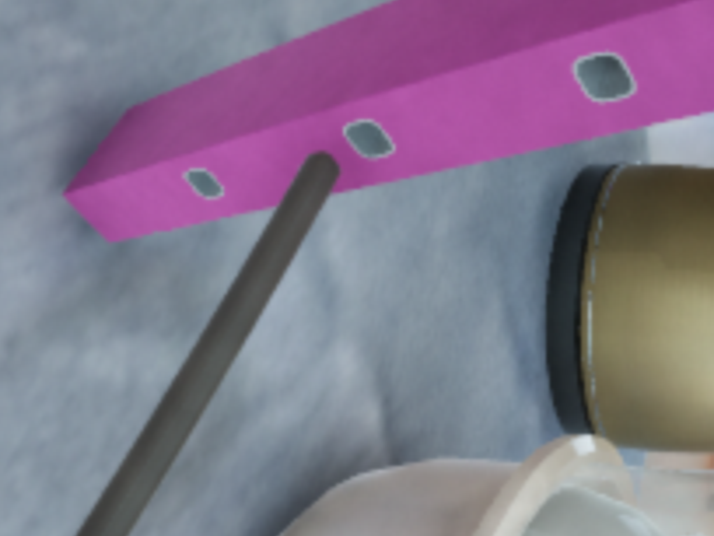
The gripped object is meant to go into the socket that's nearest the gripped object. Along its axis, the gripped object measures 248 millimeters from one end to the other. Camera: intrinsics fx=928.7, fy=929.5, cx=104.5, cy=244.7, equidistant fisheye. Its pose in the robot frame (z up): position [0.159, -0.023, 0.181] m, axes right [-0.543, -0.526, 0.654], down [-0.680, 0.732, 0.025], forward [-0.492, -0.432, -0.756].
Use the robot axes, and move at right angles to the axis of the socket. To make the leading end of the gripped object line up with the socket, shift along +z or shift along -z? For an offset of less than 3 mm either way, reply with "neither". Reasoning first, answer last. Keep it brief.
Move right ≈ 4.5 mm, along [-0.72, 0.00, 0.70]
Move farther from the camera ≈ -2.2 mm, along [-0.70, 0.00, -0.72]
z: 4.5 × 0.7 + -2.2 × -0.72 = 4.7 mm
=> +z

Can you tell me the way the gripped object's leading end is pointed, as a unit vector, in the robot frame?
[0.01, -1.00, 0.00]

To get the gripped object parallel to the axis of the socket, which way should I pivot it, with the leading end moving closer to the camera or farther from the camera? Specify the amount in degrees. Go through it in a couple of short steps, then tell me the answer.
If it were straight, the gripped object would be seen about 53° from end-on
It's seen about 53° from end-on
Its rear end leans 53 - 53 = 0°
=> 0°

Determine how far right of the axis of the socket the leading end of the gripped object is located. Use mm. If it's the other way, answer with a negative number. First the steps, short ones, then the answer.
Leading end at (325, 161), socket at (368, 139)
Gap along the axis ≈ 7.2 mm
Pushed straight in, it lands at (341, 133)
Its miss has a component of 26.4 px left
Scale that way ≈ 5.83 px/mm
Offset = 26.4 / 5.83 = 4.5 mm
=> -4.5

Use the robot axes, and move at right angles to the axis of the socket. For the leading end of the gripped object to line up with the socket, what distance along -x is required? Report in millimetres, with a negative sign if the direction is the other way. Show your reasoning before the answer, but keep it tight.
Move right ≈ 4.5 mm, along [-0.72, 0.00, 0.70]
Move farther from the camera ≈ -2.2 mm, along [-0.70, 0.00, -0.72]
x: 4.5 × -0.72 + -2.2 × -0.7 = -1.7 mm
=> +1.7

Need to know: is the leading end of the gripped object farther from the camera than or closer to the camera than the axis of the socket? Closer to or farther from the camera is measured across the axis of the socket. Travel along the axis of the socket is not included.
Farther

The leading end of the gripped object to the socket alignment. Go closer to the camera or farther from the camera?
Closer

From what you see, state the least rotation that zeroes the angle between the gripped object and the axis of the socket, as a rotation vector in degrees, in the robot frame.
[0, 0, -1]

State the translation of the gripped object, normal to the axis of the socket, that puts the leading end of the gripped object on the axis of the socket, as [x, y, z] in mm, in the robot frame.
[-1.7, 0.0, 4.7]

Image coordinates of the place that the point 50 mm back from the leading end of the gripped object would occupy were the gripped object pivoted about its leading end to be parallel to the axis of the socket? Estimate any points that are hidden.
(179, 404)
